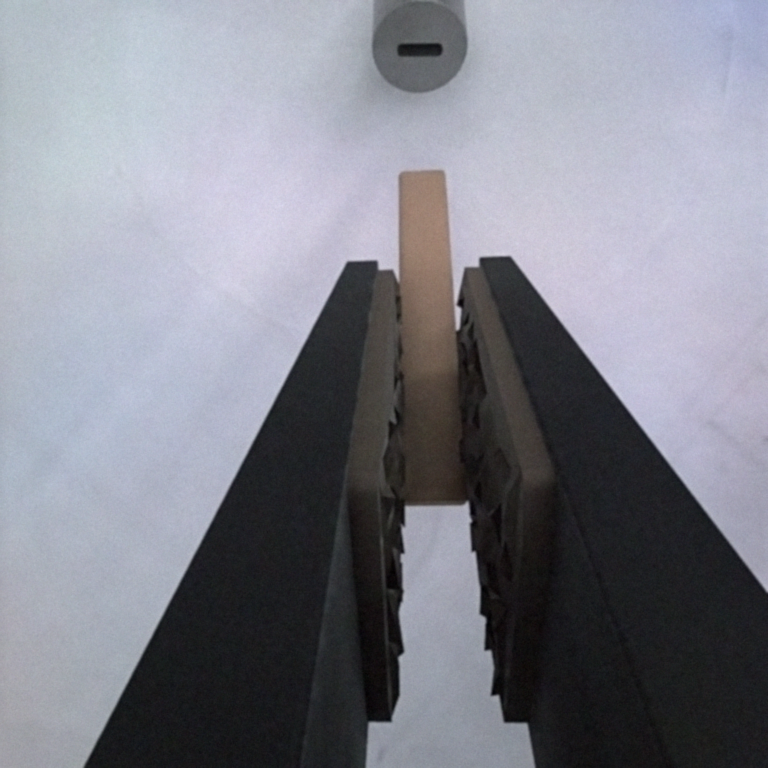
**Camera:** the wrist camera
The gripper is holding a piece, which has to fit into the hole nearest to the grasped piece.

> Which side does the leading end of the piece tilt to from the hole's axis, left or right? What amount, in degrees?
left, 0.4°

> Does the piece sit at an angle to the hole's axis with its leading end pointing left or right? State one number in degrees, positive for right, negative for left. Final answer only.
-0.4

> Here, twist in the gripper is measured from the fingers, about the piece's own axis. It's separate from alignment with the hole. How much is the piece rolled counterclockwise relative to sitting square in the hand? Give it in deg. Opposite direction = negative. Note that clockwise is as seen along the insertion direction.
0.0

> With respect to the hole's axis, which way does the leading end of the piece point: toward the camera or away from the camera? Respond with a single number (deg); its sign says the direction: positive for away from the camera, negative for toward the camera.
3.2

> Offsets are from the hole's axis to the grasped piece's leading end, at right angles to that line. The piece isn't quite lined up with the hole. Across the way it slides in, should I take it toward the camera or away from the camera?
toward

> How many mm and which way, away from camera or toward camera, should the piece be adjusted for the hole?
4.9 mm toward the camera.

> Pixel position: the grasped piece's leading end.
[421, 173]

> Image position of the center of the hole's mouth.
[419, 50]

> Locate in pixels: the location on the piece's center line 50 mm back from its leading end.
[430, 411]

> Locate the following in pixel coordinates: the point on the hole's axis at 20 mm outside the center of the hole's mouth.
[421, 115]

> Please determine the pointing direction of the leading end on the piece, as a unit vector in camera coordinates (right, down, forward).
[0.01, -0.84, 0.54]

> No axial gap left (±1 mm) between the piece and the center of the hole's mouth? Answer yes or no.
no

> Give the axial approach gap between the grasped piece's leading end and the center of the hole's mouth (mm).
29.5 mm

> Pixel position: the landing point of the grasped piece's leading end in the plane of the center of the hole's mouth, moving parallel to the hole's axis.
[419, 73]

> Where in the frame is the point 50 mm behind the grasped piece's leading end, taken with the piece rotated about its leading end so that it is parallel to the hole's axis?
[428, 421]
